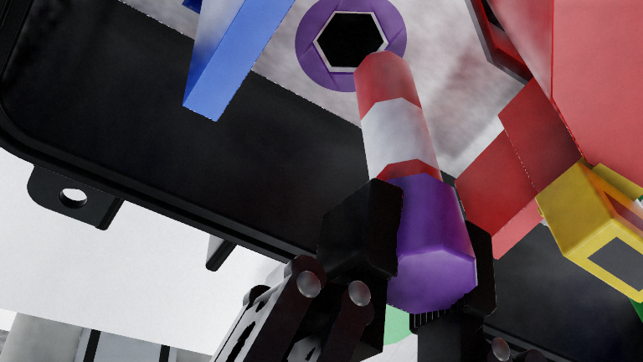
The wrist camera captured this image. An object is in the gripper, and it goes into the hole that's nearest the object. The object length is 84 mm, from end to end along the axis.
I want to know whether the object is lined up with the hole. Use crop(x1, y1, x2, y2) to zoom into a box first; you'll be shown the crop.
crop(250, 0, 500, 250)
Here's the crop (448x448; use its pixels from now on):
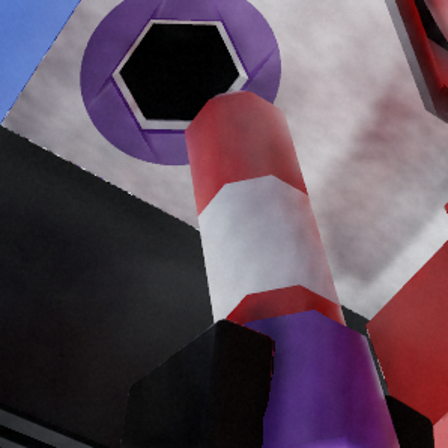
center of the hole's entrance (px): (180, 78)
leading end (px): (230, 109)
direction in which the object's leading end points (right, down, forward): [-0.04, -0.65, 0.76]
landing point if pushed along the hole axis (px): (225, 92)
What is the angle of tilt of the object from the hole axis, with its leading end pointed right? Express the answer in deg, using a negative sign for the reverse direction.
2
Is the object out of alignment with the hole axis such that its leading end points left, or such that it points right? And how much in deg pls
right, 2 degrees
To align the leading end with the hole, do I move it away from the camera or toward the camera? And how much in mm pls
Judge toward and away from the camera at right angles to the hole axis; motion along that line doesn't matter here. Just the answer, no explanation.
toward, 4.7 mm
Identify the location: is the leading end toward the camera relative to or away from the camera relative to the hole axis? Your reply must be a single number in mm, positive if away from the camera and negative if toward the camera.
4.7
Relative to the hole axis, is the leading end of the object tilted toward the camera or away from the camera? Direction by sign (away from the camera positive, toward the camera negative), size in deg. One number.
-1
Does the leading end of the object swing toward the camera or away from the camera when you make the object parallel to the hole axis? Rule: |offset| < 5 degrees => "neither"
neither
